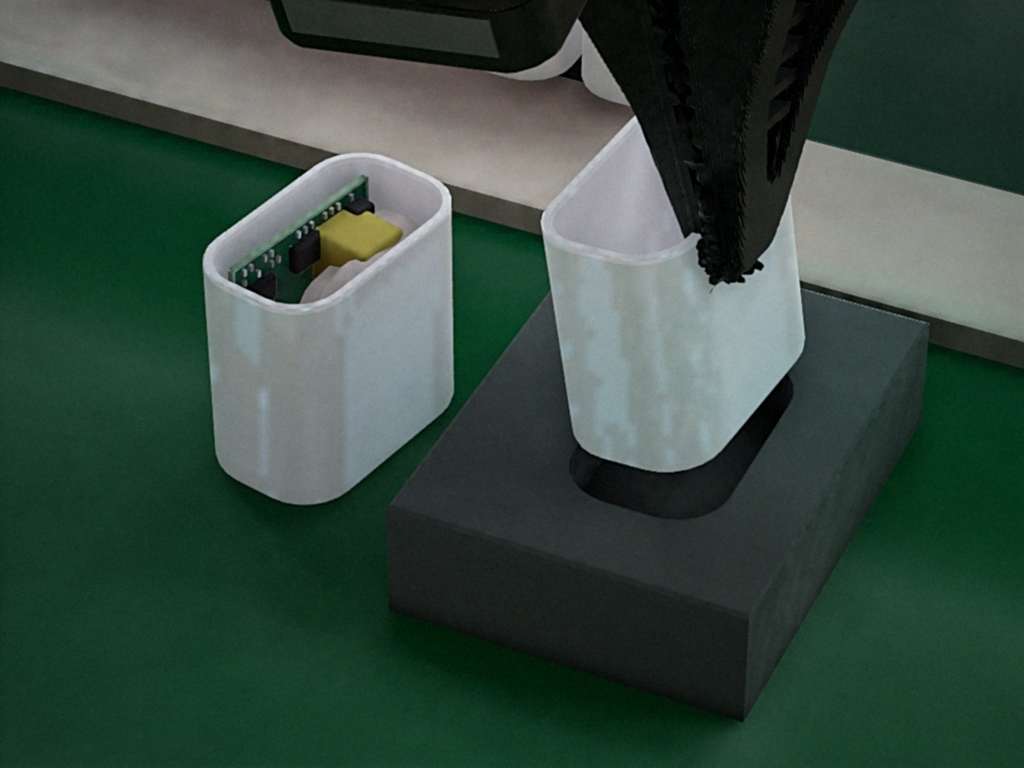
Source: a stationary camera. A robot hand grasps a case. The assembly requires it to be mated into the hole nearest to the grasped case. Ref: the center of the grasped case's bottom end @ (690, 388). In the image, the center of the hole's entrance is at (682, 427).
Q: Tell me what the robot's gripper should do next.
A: Swing the case's back end 8 deg to the right, pivoting on its bottom. Twist it 7 deg anticlockwise, as seen from its back end. Shift the case 1 mm to the left and 6 mm toward the viewer. Then slide it straight in.
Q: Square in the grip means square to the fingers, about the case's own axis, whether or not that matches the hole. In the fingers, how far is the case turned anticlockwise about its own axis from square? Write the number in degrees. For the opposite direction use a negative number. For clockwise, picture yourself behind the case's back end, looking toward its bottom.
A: -7
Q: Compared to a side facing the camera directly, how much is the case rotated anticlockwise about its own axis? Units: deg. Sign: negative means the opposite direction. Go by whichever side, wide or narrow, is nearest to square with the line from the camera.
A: -34
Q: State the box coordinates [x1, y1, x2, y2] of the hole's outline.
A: [570, 340, 792, 519]
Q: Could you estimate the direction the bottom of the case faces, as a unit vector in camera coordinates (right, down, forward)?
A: [0.13, 0.80, 0.59]
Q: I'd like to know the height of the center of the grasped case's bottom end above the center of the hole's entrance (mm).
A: 4 mm
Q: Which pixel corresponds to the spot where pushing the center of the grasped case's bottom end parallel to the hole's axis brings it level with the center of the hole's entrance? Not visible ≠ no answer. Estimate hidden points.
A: (689, 405)
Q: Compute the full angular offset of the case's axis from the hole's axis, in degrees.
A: 8 deg
